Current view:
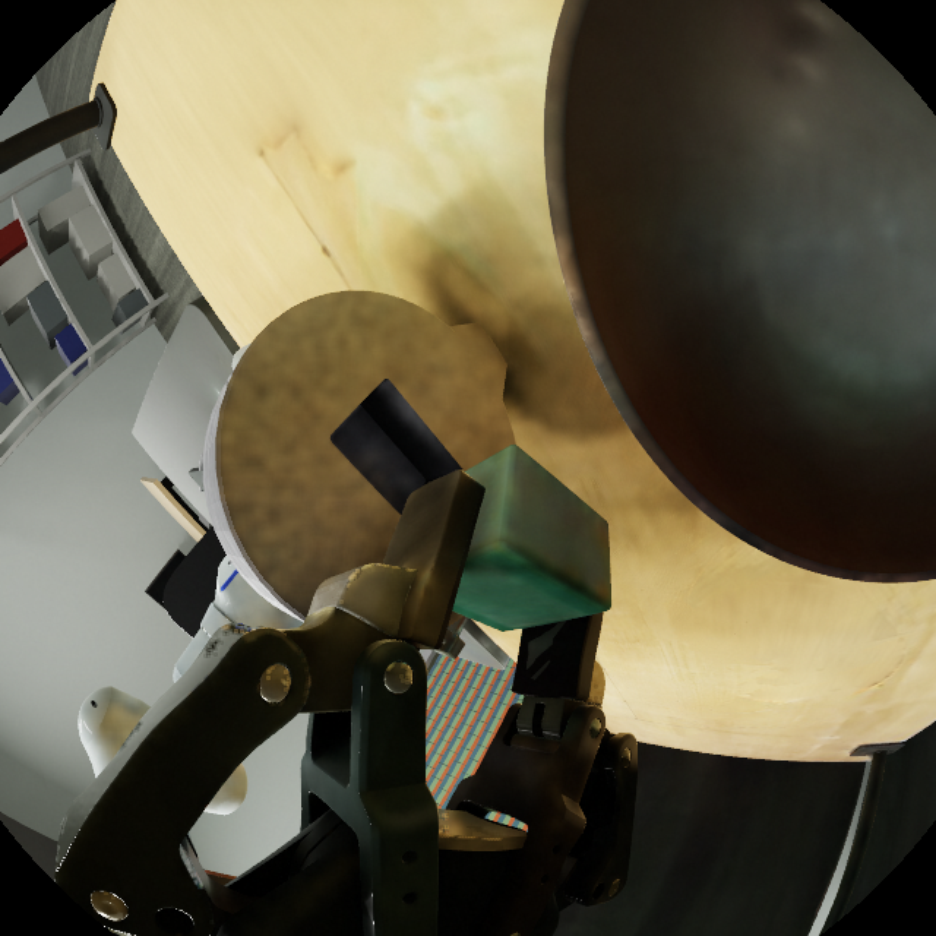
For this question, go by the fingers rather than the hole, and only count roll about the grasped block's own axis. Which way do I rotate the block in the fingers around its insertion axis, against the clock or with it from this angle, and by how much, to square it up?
With the clock, 2°

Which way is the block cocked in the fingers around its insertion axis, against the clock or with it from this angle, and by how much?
Against the clock, 2°

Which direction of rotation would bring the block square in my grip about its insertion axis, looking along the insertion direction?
Clockwise

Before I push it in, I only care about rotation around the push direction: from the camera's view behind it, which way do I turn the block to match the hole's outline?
Clockwise

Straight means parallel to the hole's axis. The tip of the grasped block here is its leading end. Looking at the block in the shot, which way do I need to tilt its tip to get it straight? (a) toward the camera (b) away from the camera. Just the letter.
b

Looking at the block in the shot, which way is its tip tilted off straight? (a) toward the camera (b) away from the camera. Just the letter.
a

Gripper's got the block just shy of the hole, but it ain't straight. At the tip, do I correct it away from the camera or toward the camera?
Away

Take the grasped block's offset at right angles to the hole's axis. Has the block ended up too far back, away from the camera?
Yes

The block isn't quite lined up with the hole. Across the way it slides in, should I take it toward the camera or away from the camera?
toward

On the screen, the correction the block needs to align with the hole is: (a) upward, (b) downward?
(a) upward

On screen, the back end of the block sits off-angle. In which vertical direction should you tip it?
Down

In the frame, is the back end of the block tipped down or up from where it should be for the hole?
up
